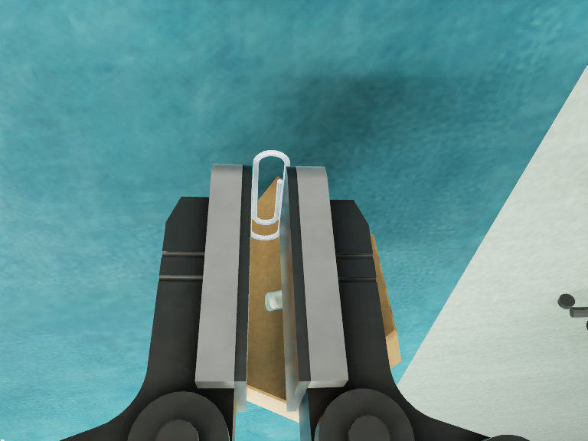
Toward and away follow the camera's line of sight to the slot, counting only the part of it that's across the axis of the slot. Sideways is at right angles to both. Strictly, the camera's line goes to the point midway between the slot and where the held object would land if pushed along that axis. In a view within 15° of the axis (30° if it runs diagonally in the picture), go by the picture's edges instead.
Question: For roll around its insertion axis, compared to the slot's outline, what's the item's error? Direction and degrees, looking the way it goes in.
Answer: Clockwise 5°
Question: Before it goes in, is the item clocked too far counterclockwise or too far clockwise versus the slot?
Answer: clockwise
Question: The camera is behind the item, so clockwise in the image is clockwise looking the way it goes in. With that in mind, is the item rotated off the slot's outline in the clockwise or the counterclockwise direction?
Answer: It's rotated off in the clockwise direction.
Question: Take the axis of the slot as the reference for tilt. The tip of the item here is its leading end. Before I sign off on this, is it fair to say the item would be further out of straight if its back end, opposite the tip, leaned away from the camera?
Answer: No
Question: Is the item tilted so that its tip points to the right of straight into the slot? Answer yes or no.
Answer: no
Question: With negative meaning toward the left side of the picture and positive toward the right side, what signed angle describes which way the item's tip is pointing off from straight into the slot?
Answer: -15°
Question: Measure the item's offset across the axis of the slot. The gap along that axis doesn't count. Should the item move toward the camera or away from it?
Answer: toward
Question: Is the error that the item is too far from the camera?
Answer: Yes
